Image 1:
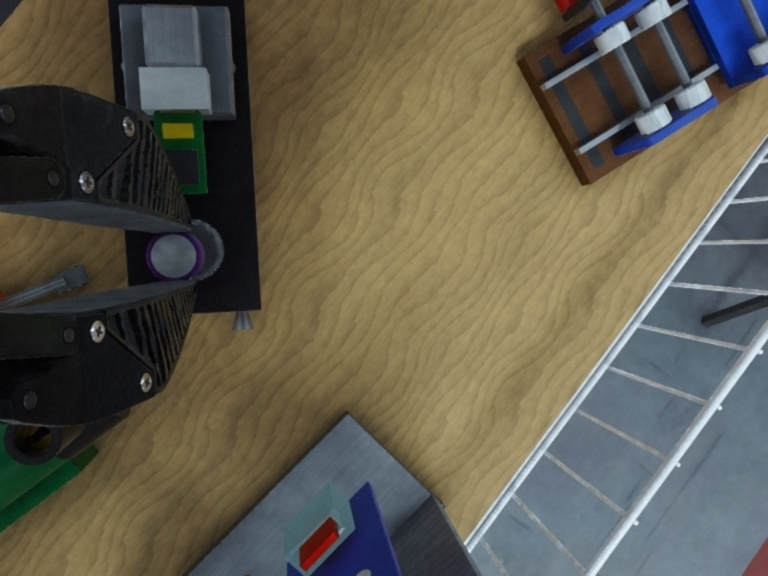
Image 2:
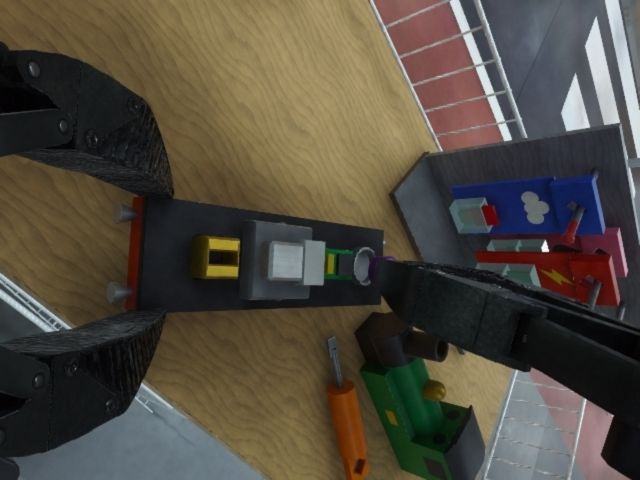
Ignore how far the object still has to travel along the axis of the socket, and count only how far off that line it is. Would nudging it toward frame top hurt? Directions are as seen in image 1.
No
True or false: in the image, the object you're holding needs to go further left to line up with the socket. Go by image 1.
False
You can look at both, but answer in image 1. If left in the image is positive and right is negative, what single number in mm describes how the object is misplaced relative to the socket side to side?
+3 mm
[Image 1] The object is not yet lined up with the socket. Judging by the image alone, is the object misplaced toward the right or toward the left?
Toward the left
